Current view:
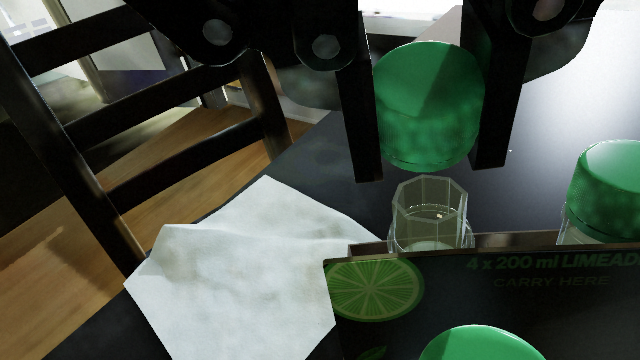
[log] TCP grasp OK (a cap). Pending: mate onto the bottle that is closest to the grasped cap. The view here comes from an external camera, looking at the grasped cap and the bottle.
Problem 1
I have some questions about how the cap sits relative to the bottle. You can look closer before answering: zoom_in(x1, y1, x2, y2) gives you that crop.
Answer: zoom_in(300, 30, 540, 270)
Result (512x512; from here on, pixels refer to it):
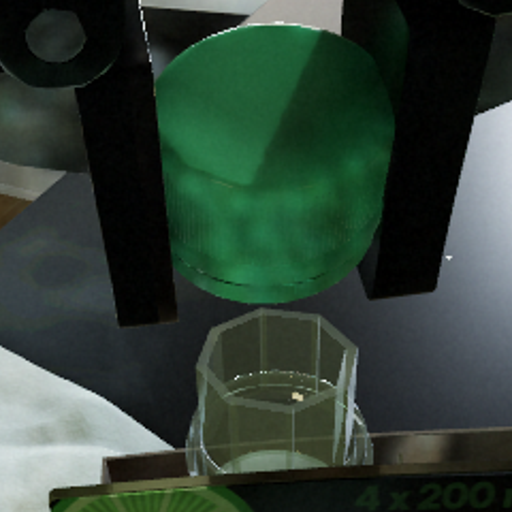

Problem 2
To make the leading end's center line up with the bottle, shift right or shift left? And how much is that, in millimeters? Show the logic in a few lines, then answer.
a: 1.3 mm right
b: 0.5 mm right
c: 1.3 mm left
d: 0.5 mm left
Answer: Leading end at x=262, y=216, bottle at x=275, y=357
Gap along the axis ≈ 21.2 mm
Pushed straight on, it lands at x=265, y=350
Its miss has a component of 10.0 px left
Scale that way ≈ 7.83 px/mm
Offset = 10.0 / 7.83 = 1.3 mm
Final answer: a

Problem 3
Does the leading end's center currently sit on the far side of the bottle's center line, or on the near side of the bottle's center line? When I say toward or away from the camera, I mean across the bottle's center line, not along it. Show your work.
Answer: Leading end at x=262, y=216, bottle at x=275, y=357
Gap along the axis ≈ 21.2 mm
Pushed straight on, it lands at x=265, y=350
Its miss has a component of 6.8 px to the far side
Scale that way ≈ 5.08 px/mm
Offset = 6.8 / 5.08 = 1.3 mm
Final answer: Far side

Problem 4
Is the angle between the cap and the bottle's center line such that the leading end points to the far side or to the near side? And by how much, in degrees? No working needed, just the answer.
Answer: Far side, 17°

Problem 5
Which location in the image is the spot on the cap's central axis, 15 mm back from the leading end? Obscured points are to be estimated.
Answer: x=265, y=124

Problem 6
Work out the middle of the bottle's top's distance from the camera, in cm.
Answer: 12.1 cm

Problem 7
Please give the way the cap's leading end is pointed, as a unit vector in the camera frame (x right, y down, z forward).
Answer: [0.18, 0.54, 0.82]

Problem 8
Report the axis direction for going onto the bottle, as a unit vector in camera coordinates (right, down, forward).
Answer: [0.17, 0.77, 0.62]
